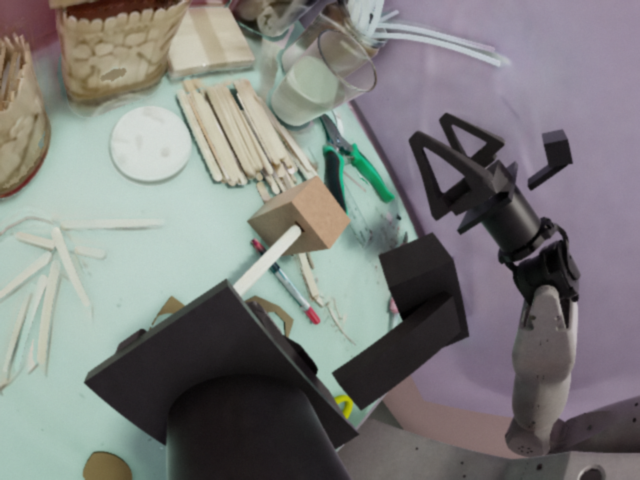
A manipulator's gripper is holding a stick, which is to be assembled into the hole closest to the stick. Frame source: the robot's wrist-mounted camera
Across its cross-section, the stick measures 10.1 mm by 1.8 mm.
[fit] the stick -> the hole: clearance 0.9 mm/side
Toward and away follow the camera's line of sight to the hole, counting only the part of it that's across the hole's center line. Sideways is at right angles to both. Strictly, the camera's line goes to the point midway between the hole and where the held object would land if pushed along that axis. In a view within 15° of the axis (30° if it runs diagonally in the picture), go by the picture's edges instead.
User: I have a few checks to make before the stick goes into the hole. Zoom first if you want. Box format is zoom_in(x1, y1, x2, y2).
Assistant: zoom_in(240, 170, 340, 270)
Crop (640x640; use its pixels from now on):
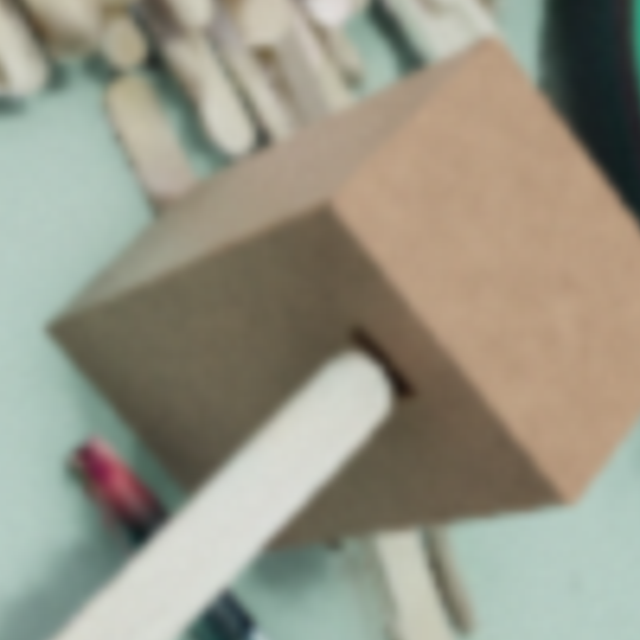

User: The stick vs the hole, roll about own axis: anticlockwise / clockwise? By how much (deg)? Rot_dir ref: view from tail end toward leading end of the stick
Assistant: Can't tell exactly from this view: probably between 17.0° clockwise and 21.0° anticlockwise. I'd look again from closer, or from another side.

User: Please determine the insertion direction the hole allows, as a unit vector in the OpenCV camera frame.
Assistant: [0.53, -0.67, 0.52]

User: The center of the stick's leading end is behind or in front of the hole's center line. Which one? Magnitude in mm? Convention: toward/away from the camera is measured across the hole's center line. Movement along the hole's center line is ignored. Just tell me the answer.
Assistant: 0.3 mm behind

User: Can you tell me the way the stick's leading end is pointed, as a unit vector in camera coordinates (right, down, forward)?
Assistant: [0.52, -0.60, 0.61]

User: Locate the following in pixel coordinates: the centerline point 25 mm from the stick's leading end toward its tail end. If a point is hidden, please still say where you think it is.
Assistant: [263, 485]

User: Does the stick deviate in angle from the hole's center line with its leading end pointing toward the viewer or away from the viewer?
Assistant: Away

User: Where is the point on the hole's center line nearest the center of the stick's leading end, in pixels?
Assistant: [377, 368]

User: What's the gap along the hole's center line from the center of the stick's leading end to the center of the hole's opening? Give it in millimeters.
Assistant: 1.1 mm

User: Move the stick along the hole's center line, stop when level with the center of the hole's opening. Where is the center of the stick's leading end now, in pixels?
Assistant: [381, 364]

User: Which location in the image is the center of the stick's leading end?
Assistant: [376, 369]
